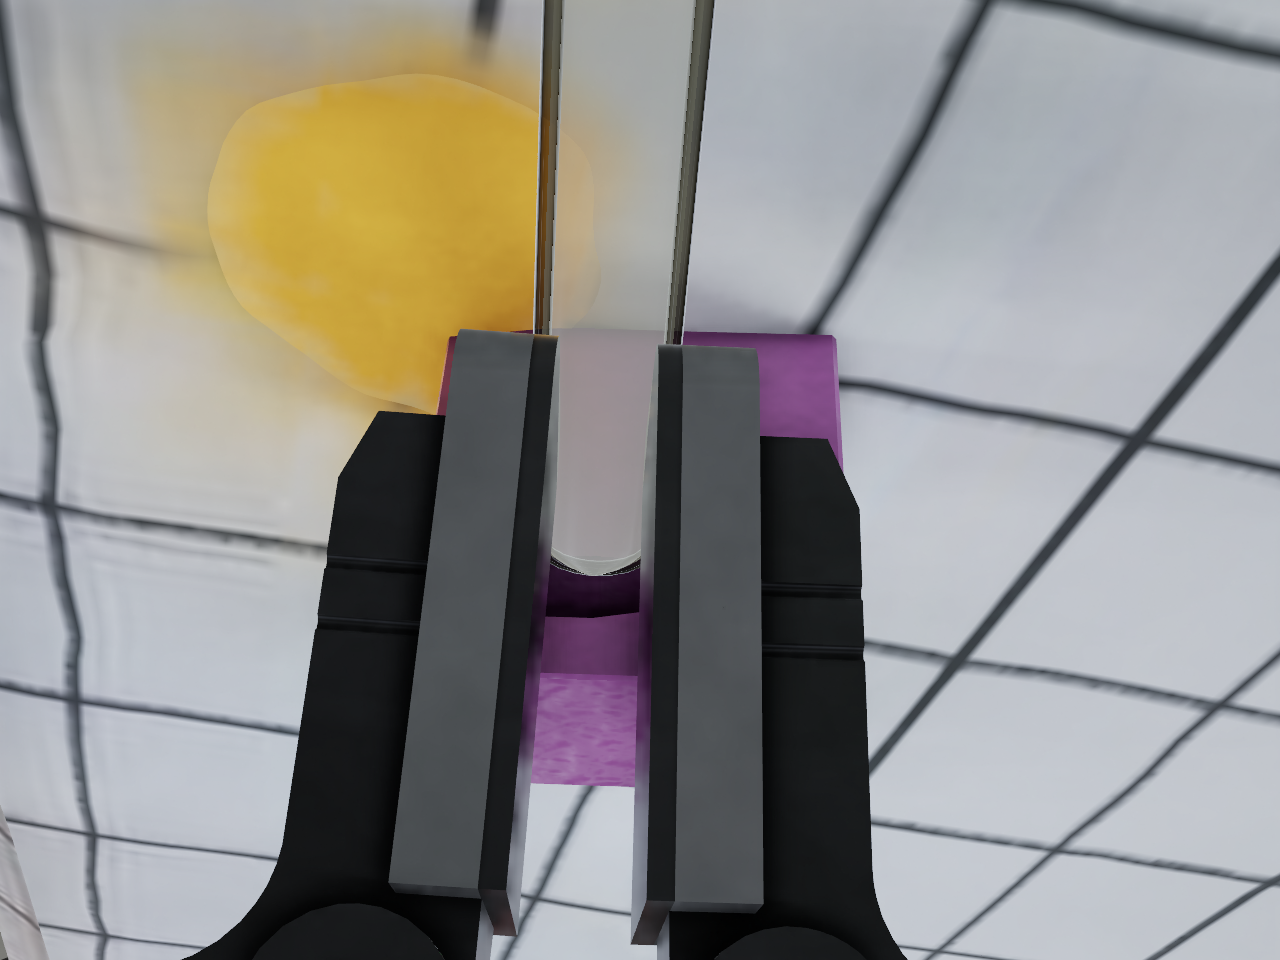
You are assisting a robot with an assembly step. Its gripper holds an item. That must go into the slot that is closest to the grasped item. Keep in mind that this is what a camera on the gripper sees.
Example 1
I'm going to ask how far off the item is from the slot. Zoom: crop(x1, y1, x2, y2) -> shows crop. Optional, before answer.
crop(350, 240, 770, 660)
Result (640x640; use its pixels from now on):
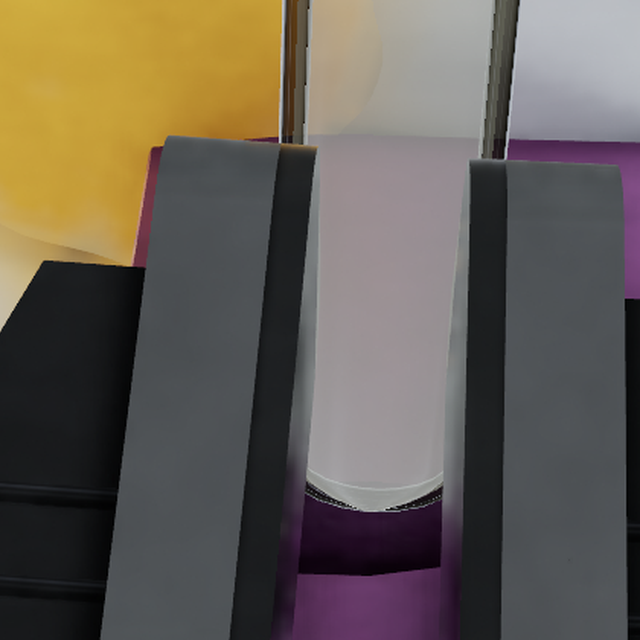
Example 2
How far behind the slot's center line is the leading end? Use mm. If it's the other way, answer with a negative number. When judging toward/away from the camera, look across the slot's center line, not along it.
-0.6
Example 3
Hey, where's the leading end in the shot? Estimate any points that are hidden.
(369, 508)
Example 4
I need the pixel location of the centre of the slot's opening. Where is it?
(335, 527)
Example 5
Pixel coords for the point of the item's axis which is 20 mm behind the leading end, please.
(385, 277)
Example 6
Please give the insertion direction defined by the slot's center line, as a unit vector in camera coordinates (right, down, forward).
[0.00, 0.62, 0.79]
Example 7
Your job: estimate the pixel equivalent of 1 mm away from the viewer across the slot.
14.6
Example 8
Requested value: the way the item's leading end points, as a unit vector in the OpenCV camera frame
[-0.06, 0.62, 0.79]
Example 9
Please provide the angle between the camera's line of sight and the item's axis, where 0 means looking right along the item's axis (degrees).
35
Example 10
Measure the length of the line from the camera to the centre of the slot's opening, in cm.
13.1 cm
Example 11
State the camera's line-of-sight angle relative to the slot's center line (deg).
34
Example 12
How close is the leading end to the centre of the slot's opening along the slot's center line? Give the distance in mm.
2.5 mm
